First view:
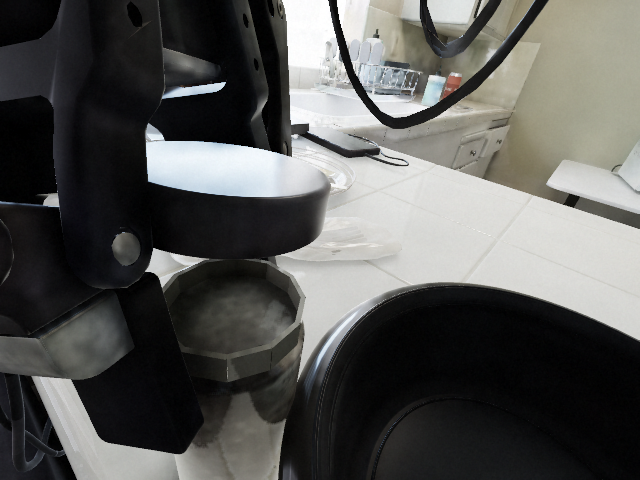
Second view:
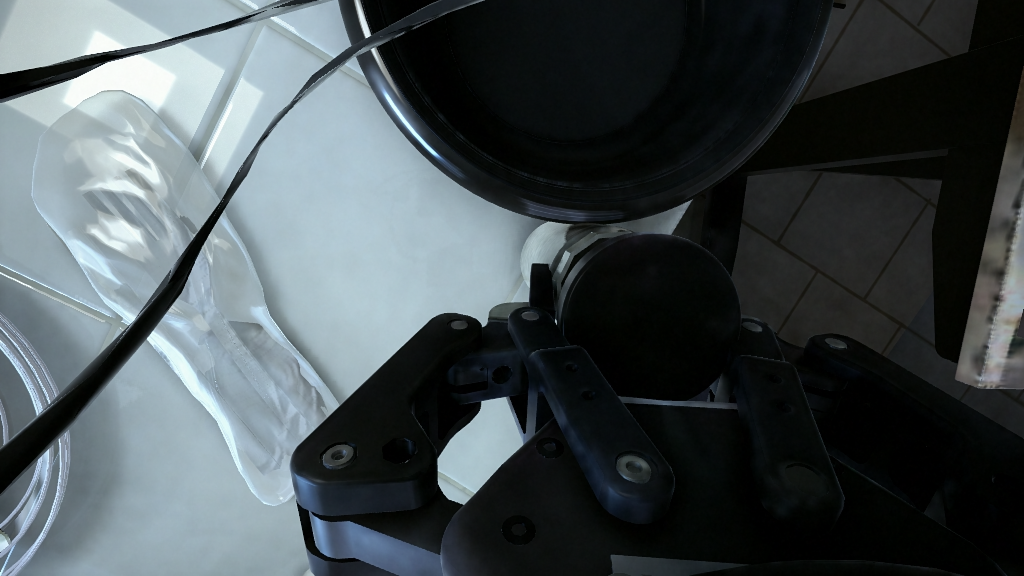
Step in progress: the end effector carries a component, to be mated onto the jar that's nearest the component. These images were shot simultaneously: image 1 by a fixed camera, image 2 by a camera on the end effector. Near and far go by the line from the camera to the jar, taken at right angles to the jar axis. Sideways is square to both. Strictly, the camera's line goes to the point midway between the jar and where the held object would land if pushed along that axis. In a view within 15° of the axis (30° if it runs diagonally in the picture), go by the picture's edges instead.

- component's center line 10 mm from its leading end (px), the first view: [229, 168]
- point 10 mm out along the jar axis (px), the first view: [233, 267]
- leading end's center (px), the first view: [227, 211]
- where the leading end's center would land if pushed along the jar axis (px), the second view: [611, 297]
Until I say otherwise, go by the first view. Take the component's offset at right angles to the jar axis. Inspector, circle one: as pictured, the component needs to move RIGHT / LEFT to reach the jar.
Right
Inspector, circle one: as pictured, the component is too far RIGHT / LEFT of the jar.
Left
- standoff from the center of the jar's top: 25 mm
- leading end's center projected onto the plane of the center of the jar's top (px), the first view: [228, 293]
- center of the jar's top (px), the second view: [616, 291]
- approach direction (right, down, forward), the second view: [-0.10, -0.18, 0.98]
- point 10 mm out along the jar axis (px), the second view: [626, 298]
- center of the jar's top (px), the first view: [233, 297]
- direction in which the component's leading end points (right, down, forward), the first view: [-0.17, 0.89, 0.42]
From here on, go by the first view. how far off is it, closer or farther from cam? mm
farther, 2 mm
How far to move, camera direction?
2 mm toward the camera.
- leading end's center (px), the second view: [639, 315]
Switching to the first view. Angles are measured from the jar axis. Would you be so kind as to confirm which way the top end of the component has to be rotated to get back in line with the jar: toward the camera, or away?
Toward
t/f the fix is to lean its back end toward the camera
true
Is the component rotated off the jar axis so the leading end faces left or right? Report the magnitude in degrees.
3° left
